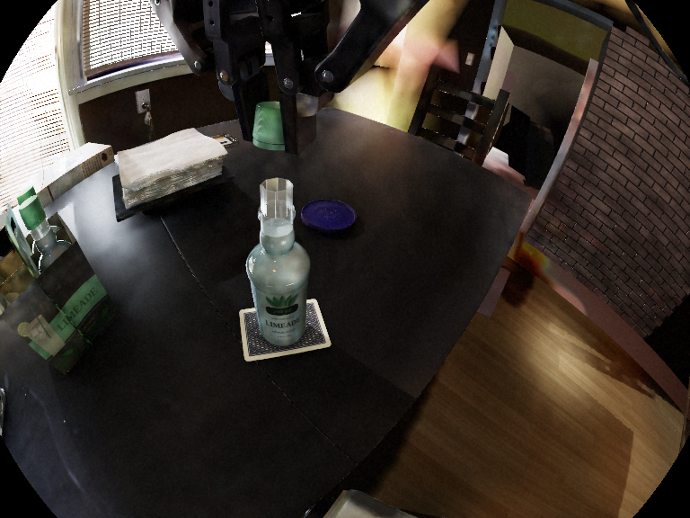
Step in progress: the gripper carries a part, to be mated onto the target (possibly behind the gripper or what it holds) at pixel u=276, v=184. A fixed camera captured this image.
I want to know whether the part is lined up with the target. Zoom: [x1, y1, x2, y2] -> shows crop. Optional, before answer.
[170, 90, 320, 240]
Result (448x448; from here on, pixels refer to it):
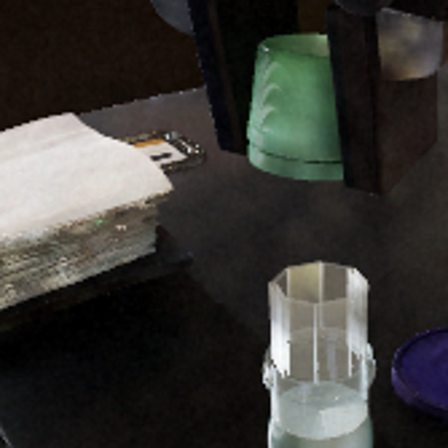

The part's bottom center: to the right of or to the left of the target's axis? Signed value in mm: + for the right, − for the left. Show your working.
Bottom at (313, 159), target at (318, 283)
Gap along the axis ≈ 27.5 mm
Pushed straight on, it lands at (312, 285)
Its miss has a component of 6.3 px to the left
Scale that way ≈ 4.81 px/mm
Offset = 6.3 / 4.81 = 1.3 mm
=> -1.3

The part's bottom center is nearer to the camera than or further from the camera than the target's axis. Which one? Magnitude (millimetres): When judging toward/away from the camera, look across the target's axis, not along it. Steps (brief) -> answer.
Bottom at (313, 159), target at (318, 283)
Gap along the axis ≈ 27.5 mm
Pushed straight on, it lands at (312, 285)
Its miss has a component of 2.0 px nearer to the camera
Scale that way ≈ 2.22 px/mm
Offset = 2.0 / 2.22 = 0.9 mm
=> nearer, 0.9 mm

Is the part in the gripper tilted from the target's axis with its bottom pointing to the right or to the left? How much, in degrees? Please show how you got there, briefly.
Bottom at (313, 159)
20 mm back along its center line: (325, 58)
If it were straight, that would be at (317, 58)
The difference has a component of 8.7 px to the right
At about 5.54 px/mm, that's 8.7 / 5.54 = 1.6 mm
Its top leans asin(1.6 / 20) = 5° that way, so its bottom points to the left
=> left, 5°
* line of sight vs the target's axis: 63°
